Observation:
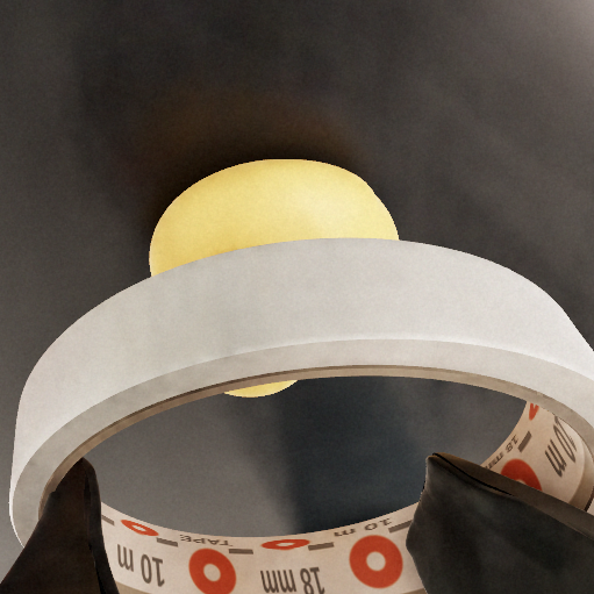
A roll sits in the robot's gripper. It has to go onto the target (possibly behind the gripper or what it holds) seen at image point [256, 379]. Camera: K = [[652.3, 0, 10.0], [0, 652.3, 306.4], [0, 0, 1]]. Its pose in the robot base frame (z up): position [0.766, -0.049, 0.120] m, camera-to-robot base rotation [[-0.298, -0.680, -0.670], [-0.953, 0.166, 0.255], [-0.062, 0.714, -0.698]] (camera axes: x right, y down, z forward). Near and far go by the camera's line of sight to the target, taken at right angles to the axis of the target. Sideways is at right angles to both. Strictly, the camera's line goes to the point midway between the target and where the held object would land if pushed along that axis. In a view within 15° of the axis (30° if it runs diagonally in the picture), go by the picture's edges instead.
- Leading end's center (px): x=270, y=433
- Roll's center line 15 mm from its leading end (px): x=289, y=512
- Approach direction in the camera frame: [0.06, -0.71, 0.70]
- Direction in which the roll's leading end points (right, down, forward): [0.08, -0.70, 0.71]
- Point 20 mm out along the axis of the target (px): x=281, y=478
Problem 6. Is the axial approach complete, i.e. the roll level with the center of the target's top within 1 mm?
No
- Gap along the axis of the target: 9.3 mm
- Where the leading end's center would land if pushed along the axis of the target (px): x=259, y=390
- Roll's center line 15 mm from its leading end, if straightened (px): x=290, y=513
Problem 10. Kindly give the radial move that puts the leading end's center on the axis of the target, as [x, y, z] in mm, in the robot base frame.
[3.6, 0.4, 0.0]
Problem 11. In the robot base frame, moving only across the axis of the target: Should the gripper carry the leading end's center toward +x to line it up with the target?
Yes
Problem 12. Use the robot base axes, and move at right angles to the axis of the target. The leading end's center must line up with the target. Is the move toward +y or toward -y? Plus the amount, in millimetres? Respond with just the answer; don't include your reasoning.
+y, 0.4 mm
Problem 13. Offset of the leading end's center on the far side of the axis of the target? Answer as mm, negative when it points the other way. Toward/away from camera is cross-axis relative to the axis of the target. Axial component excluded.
3.7
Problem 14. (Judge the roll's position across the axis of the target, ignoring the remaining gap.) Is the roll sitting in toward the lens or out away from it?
out
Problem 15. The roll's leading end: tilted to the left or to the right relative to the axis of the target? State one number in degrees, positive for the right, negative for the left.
0
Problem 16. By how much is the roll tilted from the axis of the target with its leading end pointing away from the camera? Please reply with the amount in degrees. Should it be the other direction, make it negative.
1
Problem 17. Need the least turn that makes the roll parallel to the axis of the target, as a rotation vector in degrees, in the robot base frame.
[1, -1, 0]
